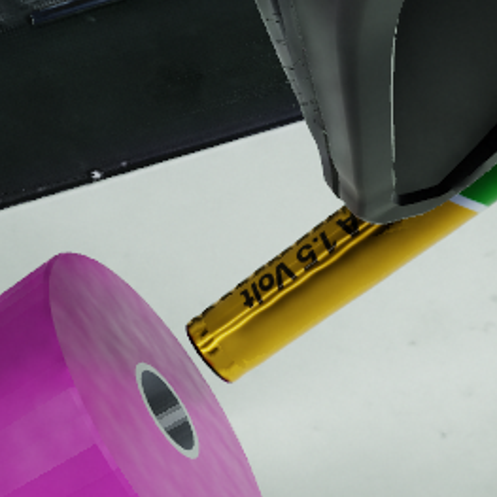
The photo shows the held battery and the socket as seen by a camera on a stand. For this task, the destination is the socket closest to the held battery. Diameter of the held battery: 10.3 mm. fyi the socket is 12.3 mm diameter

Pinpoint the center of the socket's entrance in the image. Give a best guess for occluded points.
(167, 409)
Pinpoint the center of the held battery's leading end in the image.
(207, 354)
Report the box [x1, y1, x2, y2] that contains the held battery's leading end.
[183, 323, 231, 385]
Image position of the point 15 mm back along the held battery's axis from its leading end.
(303, 286)
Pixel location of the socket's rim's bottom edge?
(192, 449)
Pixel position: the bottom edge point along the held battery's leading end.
(231, 385)
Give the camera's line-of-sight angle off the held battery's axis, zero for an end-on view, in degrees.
76
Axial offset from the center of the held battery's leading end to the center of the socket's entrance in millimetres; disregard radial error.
8 mm
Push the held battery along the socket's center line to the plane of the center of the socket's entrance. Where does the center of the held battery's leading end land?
(157, 383)
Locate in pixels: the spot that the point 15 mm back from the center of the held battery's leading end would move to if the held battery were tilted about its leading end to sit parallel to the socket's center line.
(309, 294)
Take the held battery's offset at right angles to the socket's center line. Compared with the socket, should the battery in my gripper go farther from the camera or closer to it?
It should go closer to the camera.
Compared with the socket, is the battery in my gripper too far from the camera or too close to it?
It's too far from the camera.
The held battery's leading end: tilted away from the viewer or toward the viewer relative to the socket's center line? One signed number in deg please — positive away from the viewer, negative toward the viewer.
0
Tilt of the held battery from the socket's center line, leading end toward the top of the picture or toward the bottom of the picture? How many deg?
5 deg down
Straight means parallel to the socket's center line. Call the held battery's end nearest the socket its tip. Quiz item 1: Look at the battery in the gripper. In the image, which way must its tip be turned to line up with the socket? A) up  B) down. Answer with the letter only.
A
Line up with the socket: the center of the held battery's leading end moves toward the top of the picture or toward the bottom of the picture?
down
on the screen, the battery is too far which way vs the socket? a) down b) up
b
